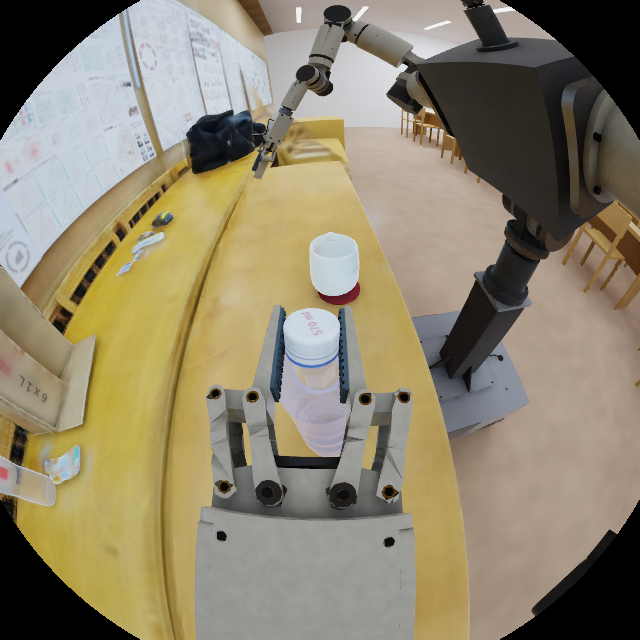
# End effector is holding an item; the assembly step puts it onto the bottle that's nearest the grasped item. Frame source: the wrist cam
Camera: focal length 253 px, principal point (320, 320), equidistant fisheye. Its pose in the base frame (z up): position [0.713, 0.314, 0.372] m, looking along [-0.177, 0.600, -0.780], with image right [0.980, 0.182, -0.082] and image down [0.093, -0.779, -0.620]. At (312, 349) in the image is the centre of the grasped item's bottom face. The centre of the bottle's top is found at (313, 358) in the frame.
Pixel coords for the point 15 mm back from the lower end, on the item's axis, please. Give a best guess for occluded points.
(311, 330)

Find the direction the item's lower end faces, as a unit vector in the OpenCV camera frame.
[-0.01, 0.80, 0.60]

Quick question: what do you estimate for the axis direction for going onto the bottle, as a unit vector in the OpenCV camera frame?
[0.08, 0.62, 0.78]

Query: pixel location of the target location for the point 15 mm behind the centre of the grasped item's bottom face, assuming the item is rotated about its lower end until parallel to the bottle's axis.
(309, 335)

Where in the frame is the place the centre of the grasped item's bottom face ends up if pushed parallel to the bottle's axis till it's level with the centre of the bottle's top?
(313, 353)

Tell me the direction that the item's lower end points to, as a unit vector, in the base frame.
[-0.04, -0.27, -0.96]

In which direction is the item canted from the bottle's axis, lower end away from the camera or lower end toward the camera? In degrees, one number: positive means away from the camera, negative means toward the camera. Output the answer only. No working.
-14

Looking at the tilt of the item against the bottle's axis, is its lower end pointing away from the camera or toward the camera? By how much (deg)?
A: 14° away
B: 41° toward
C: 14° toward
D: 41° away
C

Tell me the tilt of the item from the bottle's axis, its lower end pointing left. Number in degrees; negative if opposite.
+8

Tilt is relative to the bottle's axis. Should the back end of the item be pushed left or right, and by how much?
Left, 8°

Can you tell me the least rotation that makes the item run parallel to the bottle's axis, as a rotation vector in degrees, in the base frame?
[15, -2, 0]

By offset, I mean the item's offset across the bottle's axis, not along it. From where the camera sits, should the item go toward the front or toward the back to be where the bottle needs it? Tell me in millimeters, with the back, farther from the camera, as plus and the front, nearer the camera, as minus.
-3.6 mm

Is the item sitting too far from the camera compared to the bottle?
Yes
